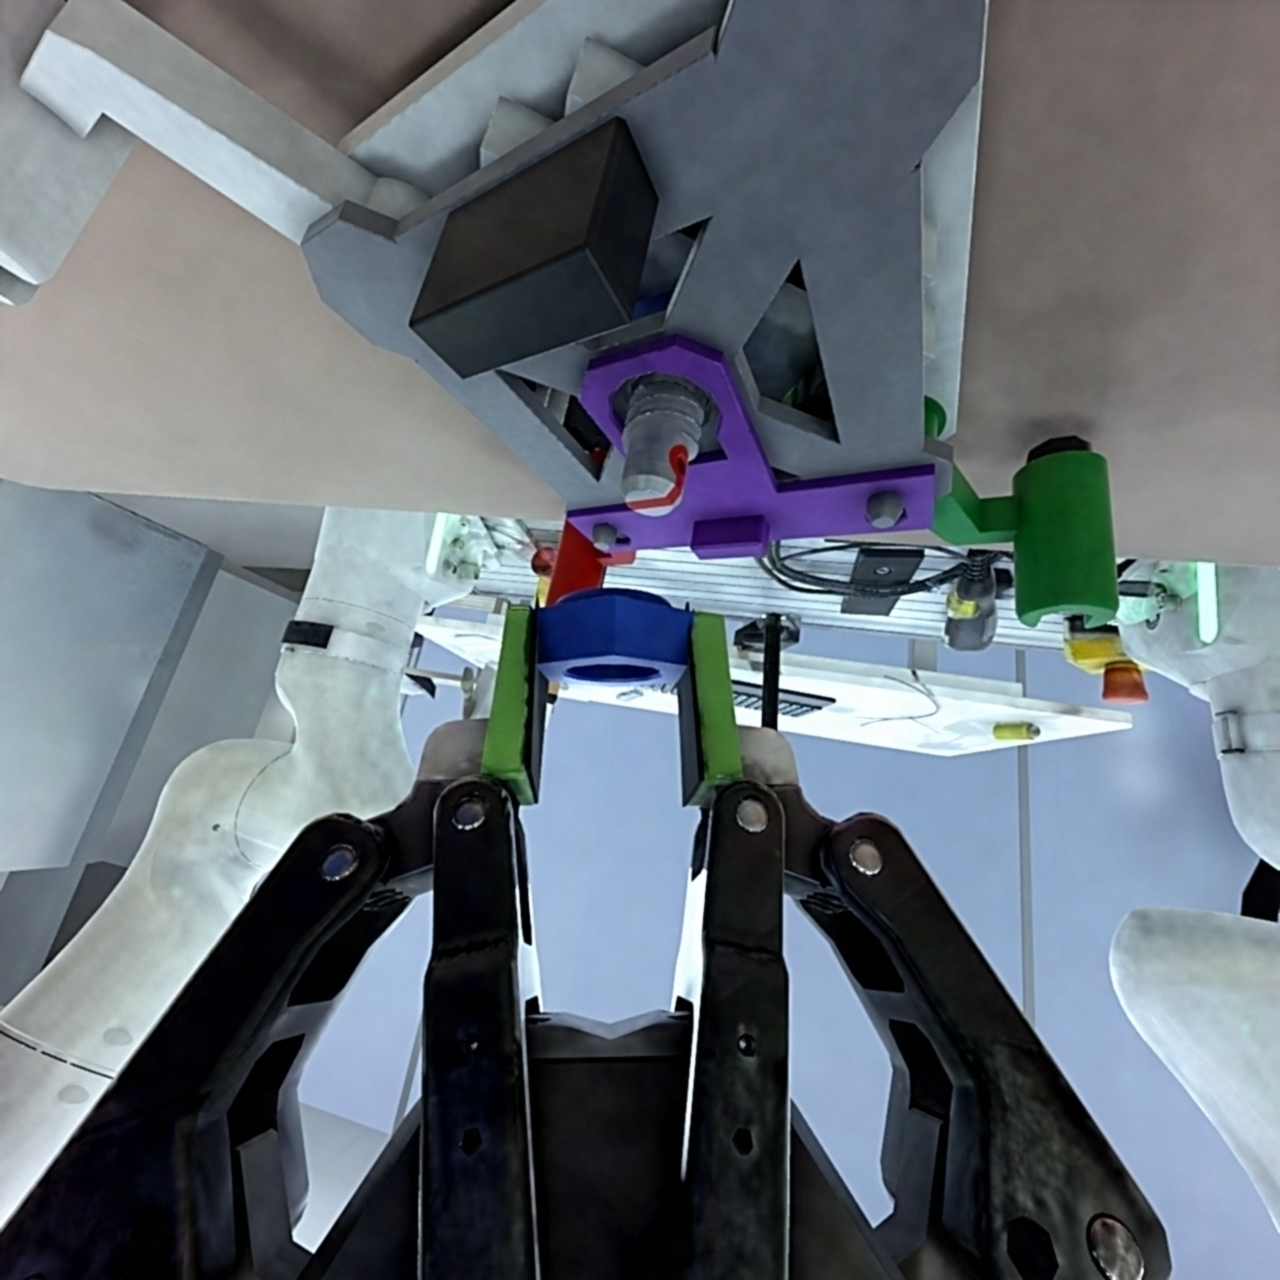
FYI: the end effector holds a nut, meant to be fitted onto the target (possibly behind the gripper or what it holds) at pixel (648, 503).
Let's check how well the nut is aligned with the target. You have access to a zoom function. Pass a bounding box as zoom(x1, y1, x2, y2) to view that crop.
zoom(440, 390, 770, 720)
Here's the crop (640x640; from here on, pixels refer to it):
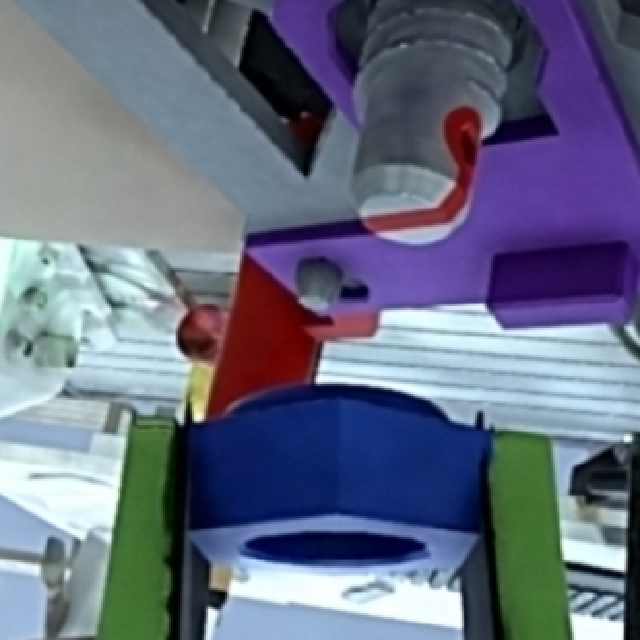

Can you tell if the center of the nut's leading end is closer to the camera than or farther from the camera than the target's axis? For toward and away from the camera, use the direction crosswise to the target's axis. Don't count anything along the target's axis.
closer

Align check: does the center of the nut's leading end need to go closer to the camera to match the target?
no

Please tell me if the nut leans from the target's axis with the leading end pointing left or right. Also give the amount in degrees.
left, 10°

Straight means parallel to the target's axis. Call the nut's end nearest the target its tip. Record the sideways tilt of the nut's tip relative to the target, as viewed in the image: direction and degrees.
Left, 10°

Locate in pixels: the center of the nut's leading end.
[337, 419]

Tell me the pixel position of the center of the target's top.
[404, 220]

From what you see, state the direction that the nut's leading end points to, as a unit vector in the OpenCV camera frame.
[0.00, -0.97, 0.25]

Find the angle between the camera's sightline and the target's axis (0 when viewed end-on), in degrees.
60°

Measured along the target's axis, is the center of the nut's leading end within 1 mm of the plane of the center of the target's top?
no

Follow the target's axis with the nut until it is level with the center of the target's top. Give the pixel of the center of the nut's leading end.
[380, 203]
